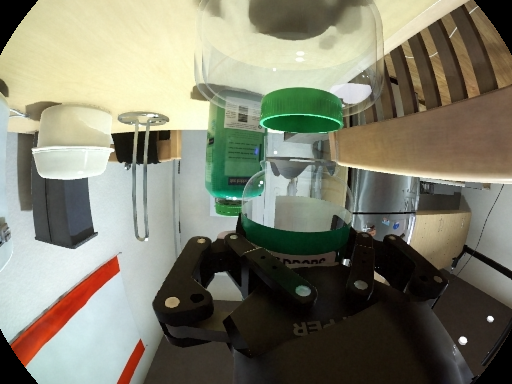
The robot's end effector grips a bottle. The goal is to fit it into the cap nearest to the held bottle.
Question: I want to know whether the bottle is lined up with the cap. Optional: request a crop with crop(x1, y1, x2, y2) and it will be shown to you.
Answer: crop(160, 40, 430, 310)
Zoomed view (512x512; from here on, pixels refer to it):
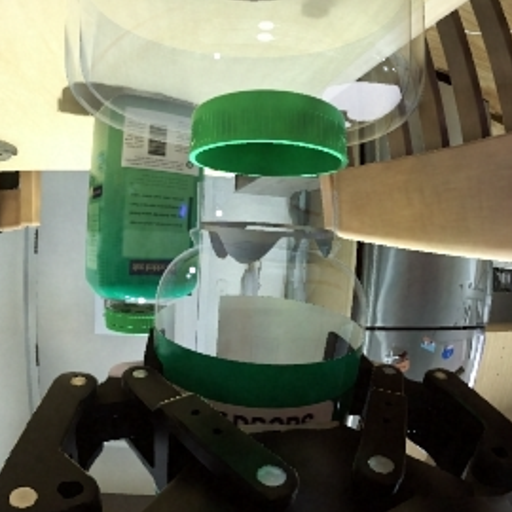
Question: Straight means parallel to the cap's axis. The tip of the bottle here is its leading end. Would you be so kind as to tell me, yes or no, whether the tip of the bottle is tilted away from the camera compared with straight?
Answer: No
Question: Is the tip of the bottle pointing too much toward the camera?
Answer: Yes
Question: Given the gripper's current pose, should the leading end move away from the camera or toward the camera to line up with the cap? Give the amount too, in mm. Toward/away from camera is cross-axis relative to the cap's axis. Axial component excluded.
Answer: Unclear from this view: probably between 5.0 mm toward and 9.0 mm away. A closer look or another angle would help.
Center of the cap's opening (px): (268, 160)
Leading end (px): (268, 185)
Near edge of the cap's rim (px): (268, 140)
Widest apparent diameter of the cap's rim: 148 px
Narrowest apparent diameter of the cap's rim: 33 px
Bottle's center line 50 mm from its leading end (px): (260, 319)
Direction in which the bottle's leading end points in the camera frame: [0.02, -0.97, -0.23]
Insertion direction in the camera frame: [0.05, -0.99, -0.12]
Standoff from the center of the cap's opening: 10.4 mm
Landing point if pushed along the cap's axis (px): (269, 157)
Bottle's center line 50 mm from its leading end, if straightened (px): (259, 323)
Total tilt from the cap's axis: 6°
